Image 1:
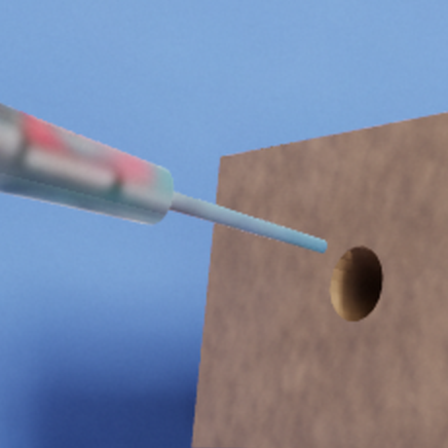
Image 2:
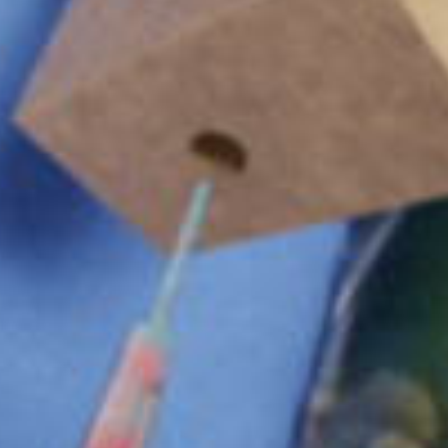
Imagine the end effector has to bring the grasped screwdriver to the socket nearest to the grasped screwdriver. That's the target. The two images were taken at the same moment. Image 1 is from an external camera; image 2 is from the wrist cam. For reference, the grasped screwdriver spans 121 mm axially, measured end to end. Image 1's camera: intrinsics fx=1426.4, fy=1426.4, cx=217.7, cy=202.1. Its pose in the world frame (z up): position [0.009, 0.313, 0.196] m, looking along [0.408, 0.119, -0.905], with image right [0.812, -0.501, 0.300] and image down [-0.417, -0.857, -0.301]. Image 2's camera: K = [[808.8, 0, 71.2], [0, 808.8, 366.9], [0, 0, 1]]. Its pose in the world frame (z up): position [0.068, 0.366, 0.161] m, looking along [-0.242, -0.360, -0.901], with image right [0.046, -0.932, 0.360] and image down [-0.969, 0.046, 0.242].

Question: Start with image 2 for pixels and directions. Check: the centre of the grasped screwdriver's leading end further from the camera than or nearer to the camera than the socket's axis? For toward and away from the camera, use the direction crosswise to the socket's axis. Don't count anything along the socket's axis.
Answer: Nearer
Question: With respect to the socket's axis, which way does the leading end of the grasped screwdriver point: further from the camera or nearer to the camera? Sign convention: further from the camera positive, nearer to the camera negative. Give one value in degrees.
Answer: 1
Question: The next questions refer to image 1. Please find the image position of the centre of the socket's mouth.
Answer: [356, 283]
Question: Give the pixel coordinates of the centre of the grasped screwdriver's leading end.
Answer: [322, 246]
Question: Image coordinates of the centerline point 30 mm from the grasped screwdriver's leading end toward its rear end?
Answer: [46, 163]
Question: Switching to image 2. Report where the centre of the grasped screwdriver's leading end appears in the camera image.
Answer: [205, 185]
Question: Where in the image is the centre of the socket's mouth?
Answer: [218, 153]
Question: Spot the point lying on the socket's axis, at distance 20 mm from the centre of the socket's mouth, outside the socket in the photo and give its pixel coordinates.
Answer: [166, 300]
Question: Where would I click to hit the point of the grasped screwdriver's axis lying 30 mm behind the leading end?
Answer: [117, 434]
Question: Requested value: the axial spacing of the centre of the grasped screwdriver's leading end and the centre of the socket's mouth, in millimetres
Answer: 6.8 mm
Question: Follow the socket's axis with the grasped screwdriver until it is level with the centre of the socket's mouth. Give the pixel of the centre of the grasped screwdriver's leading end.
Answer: [222, 136]
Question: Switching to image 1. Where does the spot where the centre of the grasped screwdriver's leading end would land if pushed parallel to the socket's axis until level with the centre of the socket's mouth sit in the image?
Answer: [374, 261]
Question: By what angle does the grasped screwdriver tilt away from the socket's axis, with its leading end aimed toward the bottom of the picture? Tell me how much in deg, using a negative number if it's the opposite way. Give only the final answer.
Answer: 1
